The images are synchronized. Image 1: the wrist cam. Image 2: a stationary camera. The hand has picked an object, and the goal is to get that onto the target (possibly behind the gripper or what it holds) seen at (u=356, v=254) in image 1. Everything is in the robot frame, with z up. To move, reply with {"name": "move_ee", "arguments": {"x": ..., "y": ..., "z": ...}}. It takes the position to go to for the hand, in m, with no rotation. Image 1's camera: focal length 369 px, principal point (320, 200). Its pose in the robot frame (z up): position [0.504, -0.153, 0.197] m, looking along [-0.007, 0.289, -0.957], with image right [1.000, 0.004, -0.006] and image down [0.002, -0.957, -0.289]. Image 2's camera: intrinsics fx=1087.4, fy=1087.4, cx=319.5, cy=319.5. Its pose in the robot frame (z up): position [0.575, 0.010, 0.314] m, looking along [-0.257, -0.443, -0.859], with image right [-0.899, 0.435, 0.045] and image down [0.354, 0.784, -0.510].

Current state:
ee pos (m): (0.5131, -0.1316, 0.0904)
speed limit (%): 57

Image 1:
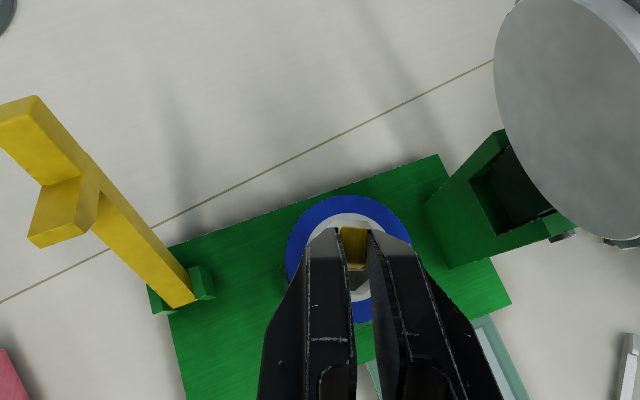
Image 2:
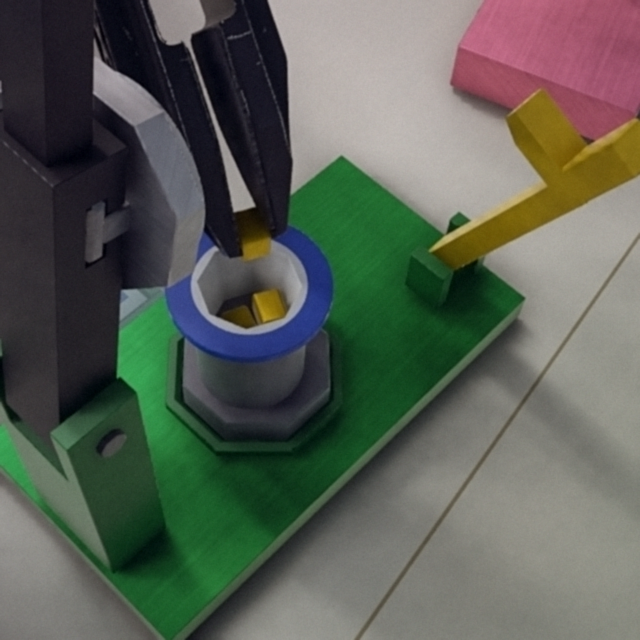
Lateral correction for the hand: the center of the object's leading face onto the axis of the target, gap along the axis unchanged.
{"name": "move_ee", "arguments": {"x": 0.5177, "y": -0.1284, "z": 0.0904}}
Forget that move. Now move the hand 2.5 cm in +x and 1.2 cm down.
{"name": "move_ee", "arguments": {"x": 0.5381, "y": -0.1316, "z": 0.0784}}
